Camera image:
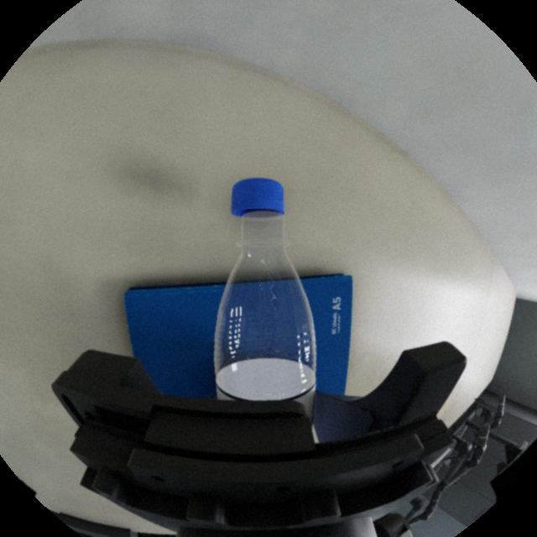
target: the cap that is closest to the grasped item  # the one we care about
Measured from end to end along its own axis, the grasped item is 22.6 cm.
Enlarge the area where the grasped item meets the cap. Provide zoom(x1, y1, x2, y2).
zoom(160, 150, 370, 360)
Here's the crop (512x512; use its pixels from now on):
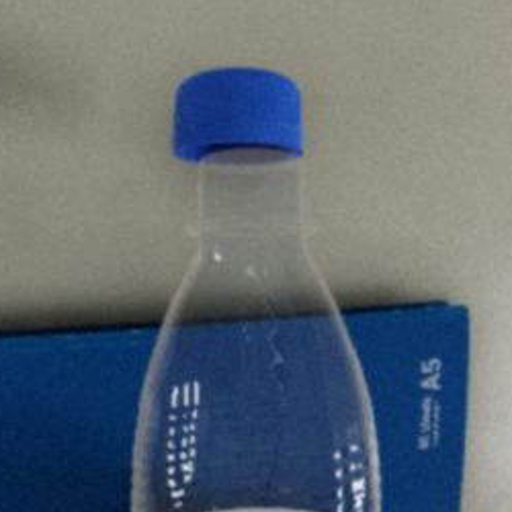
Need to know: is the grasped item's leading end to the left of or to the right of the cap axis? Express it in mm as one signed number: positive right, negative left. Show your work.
Leading end at (250, 162), cap at (238, 154)
Gap along the axis ≈ 1.5 mm
Pushed straight in, it lands at (250, 156)
Its miss has a component of 12.8 px right
Scale that way ≈ 4.1 px/mm
Offset = 12.8 / 4.1 = 3.1 mm
So: 3.1
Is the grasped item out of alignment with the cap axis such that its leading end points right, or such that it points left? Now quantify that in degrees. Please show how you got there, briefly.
Leading end at (250, 162)
50 mm back along its center line: (254, 367)
If it were straight, that would be at (251, 364)
The difference has a component of 2.5 px right
At about 4.1 px/mm, that's 2.5 / 4.1 = 0.6 mm
Its rear end leans asin(0.6 / 50) = 1° that way, so its leading end points left
So: 1 degree left
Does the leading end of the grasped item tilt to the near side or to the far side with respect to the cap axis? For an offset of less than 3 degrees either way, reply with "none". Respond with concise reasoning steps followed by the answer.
If it were straight, the grasped item would be seen about 79° from end-on
It's seen about 75° from end-on
Its rear end leans 79 - 75 = 4° to the near side, so its leading end points to the far side
So: Far side
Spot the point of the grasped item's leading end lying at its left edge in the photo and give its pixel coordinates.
(199, 163)
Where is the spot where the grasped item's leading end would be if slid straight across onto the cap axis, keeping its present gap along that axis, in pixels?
(238, 159)
